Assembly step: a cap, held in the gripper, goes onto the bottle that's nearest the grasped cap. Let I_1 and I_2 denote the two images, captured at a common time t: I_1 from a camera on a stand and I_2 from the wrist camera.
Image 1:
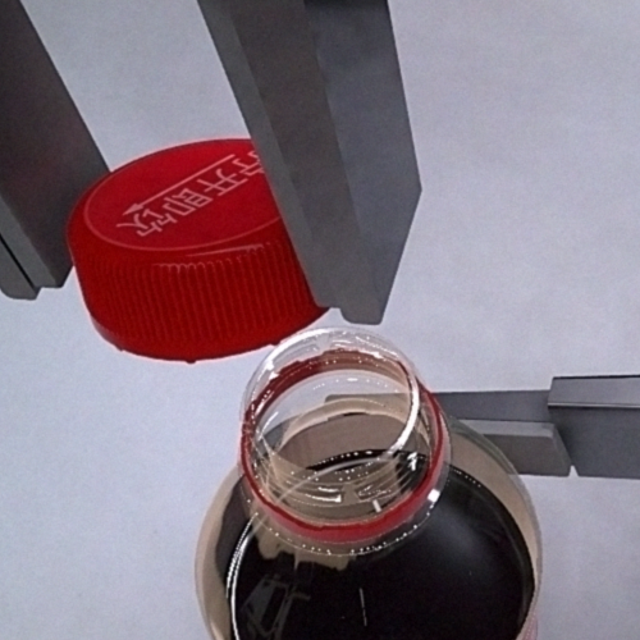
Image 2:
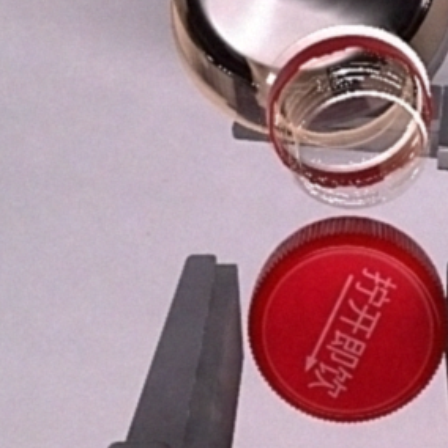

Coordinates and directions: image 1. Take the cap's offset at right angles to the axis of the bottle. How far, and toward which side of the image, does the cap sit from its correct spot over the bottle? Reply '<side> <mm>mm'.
left 9.6mm
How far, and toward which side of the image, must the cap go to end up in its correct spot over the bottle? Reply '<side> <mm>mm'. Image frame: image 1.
right 9.6mm
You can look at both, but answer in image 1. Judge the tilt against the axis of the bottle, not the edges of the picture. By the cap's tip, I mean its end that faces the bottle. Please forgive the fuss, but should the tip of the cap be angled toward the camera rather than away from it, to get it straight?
No
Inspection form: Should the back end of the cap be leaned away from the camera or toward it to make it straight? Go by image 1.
The back end should be leaned 24° toward the camera.
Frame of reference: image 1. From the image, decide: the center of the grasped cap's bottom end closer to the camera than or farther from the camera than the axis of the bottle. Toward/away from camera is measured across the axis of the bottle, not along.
Closer
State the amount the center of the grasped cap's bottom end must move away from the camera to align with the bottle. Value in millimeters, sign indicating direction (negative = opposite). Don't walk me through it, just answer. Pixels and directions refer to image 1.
+1.9
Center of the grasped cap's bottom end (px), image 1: (221, 289)
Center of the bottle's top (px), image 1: (332, 400)
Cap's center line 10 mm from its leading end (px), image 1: (203, 212)
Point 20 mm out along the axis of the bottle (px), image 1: (315, 325)
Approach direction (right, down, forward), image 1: [0.03, 0.48, 0.88]
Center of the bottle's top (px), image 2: (360, 151)
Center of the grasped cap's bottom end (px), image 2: (349, 308)
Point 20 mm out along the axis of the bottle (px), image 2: (380, 215)
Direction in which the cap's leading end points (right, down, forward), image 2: [-0.03, -0.21, 0.98]
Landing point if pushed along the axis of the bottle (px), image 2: (319, 185)
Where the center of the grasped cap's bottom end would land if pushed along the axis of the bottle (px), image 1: (269, 430)
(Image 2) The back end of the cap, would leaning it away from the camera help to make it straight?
Yes
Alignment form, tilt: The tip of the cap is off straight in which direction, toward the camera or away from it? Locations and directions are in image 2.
The tip is off straight by 24° away from the camera.
